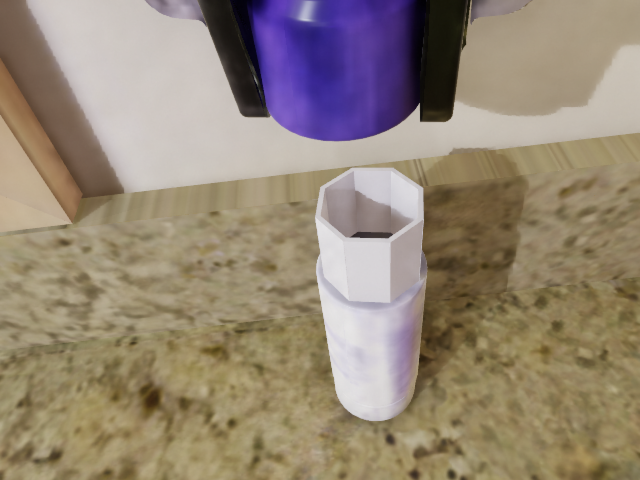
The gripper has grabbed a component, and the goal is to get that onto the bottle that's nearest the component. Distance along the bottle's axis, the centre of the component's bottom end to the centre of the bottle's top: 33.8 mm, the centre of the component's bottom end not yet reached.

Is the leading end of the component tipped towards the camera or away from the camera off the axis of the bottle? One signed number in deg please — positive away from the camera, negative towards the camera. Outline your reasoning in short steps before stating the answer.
If it were straight, the component would be seen about 57° from end-on
It's seen about 56° from end-on
Its rear end leans 57 - 56 = 1° towards the camera, so its leading end points away from the camera
Answer: +1

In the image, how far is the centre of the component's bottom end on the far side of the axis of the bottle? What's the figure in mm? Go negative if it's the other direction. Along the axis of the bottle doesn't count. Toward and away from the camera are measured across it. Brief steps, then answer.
Leading end at (343, 95), bottle at (369, 202)
Gap along the axis ≈ 33.8 mm
Pushed straight on, it lands at (351, 199)
Its miss has a component of 4.2 px away from the camera
Scale that way ≈ 2.51 px/mm
Offset = 4.2 / 2.51 = 1.7 mm
Answer: +1.7

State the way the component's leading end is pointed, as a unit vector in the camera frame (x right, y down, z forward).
[0.10, 0.65, 0.76]

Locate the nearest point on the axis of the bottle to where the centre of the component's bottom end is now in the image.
(364, 97)

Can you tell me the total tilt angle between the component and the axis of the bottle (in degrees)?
1°
